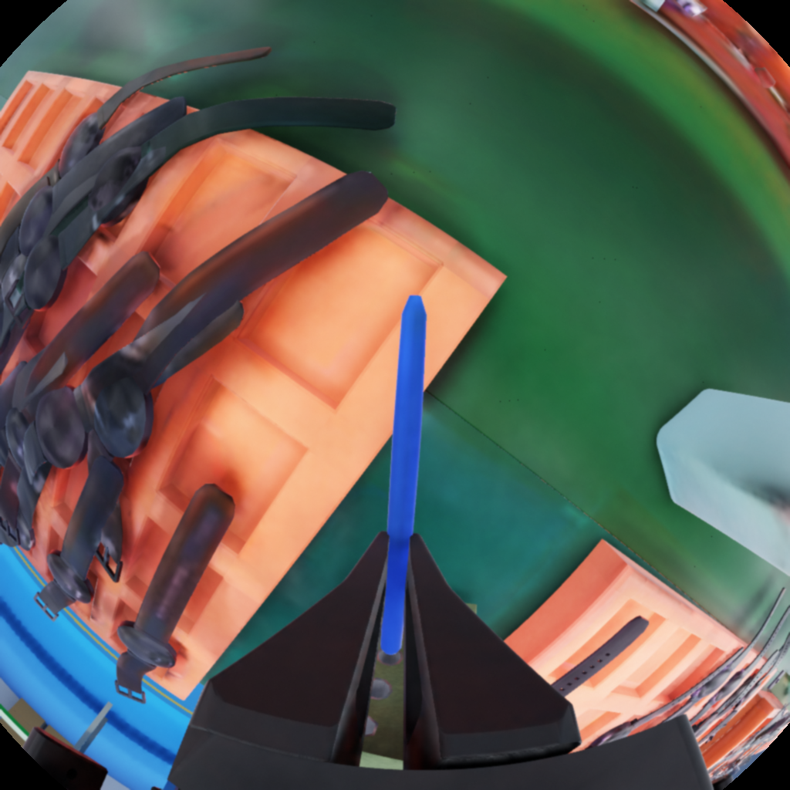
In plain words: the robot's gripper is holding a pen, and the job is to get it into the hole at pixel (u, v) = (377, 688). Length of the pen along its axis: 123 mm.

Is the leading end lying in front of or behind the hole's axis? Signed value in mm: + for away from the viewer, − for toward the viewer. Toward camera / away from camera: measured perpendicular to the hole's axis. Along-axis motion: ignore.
+9
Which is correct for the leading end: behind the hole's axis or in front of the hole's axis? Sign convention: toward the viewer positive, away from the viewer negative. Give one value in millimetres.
-9
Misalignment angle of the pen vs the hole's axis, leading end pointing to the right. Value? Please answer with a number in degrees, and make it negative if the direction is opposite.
+1
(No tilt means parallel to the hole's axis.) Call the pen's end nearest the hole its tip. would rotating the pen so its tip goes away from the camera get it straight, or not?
no
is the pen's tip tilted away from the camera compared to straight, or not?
yes
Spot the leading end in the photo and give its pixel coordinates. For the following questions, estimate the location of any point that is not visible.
(390, 649)
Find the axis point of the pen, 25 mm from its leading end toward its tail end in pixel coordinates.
(394, 604)
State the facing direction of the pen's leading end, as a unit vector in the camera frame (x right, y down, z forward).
[-0.06, 0.99, 0.15]
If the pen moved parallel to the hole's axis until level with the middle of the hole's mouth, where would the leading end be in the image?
(387, 672)
